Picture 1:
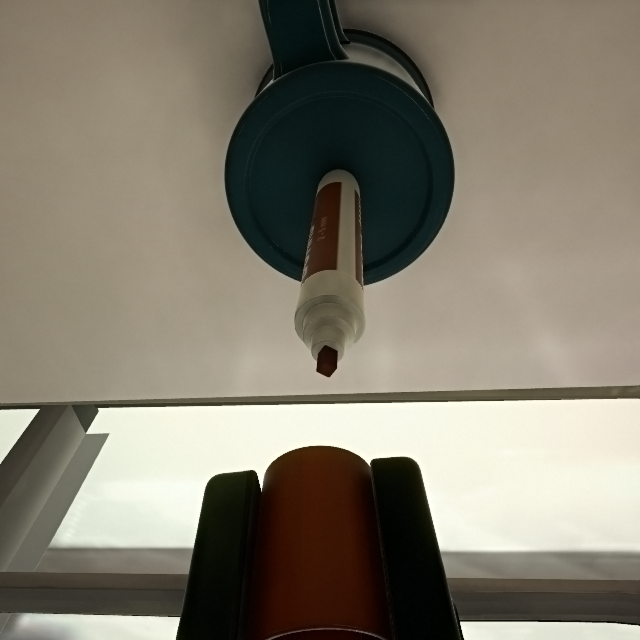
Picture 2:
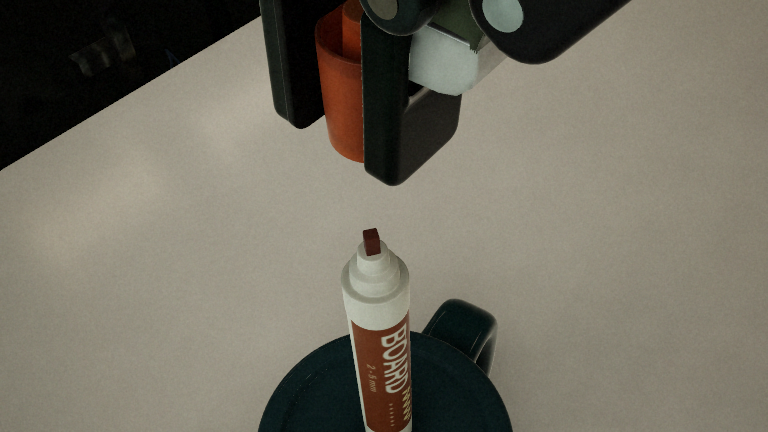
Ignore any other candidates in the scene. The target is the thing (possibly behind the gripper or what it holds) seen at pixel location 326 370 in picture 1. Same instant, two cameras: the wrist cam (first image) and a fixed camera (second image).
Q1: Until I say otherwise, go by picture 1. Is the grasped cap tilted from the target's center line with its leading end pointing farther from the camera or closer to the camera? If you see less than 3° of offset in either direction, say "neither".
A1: neither
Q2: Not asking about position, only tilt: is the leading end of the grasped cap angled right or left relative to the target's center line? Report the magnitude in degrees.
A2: Left, 5°
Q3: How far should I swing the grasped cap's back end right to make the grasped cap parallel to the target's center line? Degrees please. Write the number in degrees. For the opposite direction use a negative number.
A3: -5
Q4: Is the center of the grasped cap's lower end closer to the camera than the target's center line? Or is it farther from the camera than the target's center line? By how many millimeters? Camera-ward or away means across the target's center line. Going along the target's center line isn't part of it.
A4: Closer, 2.7 mm
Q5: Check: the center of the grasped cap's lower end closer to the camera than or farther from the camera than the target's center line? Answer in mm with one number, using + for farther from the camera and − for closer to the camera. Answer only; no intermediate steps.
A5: -2.7
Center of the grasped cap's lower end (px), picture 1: (318, 480)
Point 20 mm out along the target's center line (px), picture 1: (321, 441)
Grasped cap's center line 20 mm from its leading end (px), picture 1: (321, 610)
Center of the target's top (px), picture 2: (371, 233)
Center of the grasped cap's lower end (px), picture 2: (371, 132)
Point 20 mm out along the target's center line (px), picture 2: (365, 174)
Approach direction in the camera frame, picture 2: [0.04, 0.66, 0.75]
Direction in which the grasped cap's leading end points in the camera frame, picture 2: [0.00, 0.61, 0.79]
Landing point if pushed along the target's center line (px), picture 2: (379, 227)
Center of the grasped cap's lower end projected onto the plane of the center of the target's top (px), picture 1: (326, 360)
